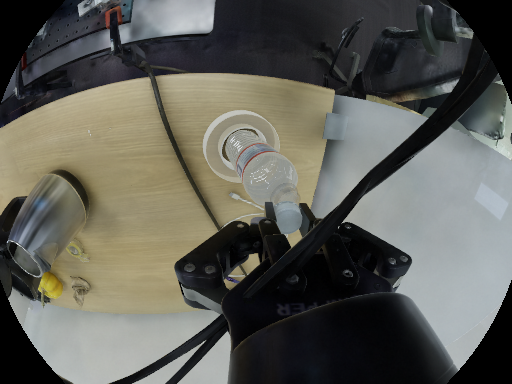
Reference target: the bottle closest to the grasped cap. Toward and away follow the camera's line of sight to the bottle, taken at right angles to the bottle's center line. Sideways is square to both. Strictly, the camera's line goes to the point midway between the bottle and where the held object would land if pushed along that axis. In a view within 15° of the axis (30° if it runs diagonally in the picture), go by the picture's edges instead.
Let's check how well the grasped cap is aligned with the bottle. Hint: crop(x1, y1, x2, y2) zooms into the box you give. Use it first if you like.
crop(230, 160, 330, 260)
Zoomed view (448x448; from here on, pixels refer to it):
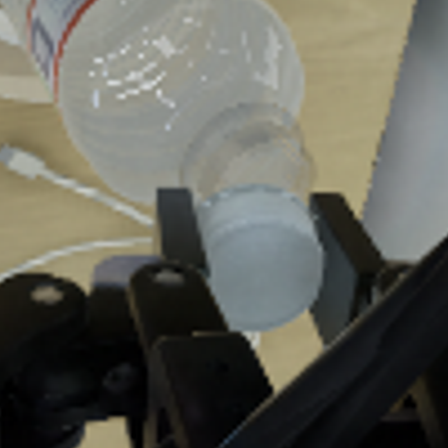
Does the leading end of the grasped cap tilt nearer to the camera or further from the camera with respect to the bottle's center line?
further
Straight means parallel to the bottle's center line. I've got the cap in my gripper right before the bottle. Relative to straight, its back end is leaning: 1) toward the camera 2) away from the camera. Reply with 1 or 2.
1
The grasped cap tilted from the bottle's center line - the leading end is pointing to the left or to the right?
right
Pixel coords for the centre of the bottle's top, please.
x=266, y=190
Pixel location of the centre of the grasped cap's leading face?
x=248, y=246
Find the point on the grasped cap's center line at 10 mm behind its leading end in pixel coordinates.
x=256, y=273
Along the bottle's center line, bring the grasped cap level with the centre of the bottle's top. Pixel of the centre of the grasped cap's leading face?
x=221, y=208
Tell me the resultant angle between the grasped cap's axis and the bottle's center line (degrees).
18.9°
